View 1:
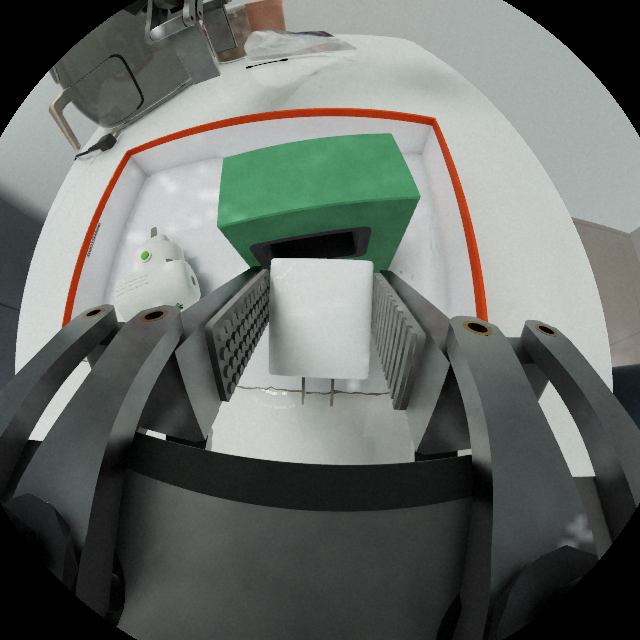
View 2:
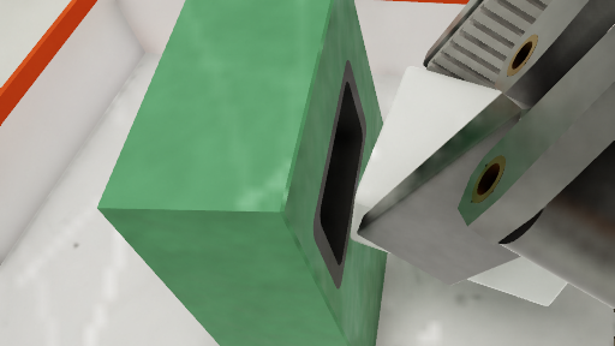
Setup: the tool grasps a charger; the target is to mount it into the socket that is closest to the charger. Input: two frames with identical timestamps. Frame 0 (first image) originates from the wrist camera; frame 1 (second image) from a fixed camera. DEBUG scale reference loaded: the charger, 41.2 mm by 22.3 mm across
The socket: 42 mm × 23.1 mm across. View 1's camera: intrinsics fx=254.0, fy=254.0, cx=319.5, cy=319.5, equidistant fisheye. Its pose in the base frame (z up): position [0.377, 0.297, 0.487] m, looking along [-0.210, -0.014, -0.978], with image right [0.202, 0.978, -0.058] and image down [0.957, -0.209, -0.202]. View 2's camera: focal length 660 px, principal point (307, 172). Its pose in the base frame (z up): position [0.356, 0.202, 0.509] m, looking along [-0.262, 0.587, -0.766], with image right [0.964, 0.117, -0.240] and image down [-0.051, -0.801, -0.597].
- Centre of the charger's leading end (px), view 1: (322, 262)
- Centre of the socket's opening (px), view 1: (312, 249)
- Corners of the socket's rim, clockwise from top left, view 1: (260, 246), (359, 230), (356, 254), (273, 267)
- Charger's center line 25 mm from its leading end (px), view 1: (320, 320)
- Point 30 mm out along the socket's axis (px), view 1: (321, 313)
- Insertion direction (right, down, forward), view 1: [-0.14, -0.97, 0.21]
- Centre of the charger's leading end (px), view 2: (378, 150)
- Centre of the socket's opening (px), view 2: (343, 171)
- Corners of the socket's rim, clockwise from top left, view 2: (347, 76), (363, 134), (340, 270), (318, 218)
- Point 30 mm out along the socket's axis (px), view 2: (469, 171)
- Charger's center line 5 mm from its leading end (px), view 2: (398, 157)
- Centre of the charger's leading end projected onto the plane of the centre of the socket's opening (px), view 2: (343, 151)
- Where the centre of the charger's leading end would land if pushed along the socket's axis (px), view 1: (320, 245)

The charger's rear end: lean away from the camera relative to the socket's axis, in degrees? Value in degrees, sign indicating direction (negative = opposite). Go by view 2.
5.6

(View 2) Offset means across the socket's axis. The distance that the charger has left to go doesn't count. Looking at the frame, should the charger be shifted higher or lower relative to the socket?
Lower

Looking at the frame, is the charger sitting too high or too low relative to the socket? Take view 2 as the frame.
Too high

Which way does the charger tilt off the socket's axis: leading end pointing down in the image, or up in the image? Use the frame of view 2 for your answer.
Up

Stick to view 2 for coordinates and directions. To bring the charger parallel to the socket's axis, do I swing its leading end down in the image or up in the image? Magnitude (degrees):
17.5° down

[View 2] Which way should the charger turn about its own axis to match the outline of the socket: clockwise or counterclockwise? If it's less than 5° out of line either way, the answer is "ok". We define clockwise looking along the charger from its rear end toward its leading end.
ok

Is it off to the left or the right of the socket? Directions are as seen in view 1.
right
